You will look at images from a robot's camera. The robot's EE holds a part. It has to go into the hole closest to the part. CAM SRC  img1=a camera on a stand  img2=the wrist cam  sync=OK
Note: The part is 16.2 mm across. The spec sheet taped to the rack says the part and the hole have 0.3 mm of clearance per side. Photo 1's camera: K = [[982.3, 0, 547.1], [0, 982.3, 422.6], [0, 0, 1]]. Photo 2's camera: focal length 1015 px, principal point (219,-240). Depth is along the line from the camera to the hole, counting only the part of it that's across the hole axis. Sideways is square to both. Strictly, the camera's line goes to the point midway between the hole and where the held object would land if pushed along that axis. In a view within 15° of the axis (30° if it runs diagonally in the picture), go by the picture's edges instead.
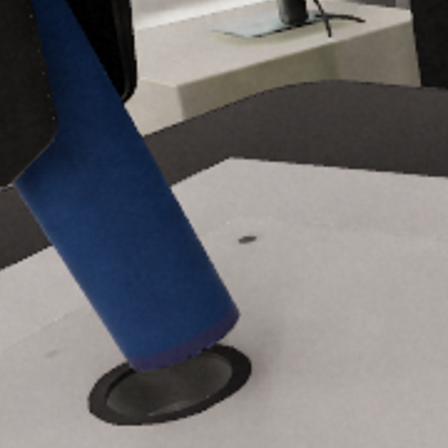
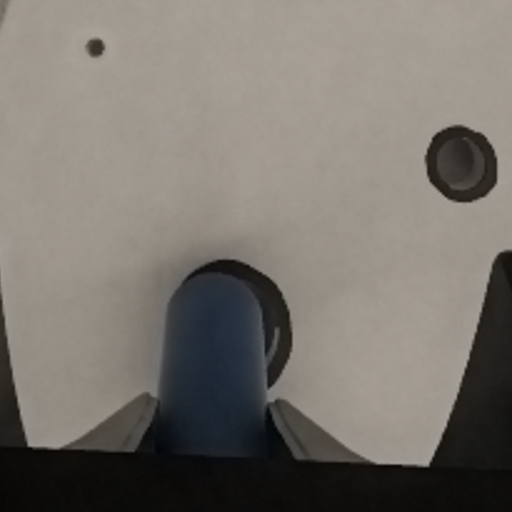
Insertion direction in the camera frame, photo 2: [0.01, 0.28, 0.96]
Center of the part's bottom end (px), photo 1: (187,341)
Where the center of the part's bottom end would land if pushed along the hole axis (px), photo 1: (197,373)
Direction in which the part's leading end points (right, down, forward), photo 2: [0.01, 0.02, 1.00]
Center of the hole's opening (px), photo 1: (169,382)
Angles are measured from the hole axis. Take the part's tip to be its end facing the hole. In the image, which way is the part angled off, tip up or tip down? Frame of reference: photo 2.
Tip up
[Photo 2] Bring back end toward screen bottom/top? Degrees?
Toward screen top, 15.0°
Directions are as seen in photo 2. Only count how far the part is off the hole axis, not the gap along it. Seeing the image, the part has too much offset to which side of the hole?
The left
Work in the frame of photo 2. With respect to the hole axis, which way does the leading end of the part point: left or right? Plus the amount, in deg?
0.0°
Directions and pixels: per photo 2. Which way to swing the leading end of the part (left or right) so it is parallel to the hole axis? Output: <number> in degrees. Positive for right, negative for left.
0.0
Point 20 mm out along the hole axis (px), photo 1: (124,248)
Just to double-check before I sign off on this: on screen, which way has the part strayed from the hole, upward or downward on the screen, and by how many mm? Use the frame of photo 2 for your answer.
Upward, 3.1 mm
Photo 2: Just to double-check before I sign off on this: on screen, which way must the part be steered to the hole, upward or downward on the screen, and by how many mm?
Downward, 3.1 mm
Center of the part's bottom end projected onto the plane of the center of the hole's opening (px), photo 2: (214,312)
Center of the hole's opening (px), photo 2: (228,332)
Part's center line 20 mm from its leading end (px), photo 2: (212,392)
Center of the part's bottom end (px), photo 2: (213,319)
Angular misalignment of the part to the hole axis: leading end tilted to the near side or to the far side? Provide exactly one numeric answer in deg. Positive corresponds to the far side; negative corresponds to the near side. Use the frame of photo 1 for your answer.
-8.5
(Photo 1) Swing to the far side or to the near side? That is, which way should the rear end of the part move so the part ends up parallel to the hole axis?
Near side
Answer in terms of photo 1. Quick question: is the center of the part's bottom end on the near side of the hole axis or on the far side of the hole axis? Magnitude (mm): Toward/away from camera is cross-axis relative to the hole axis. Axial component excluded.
0.3 mm to the far side
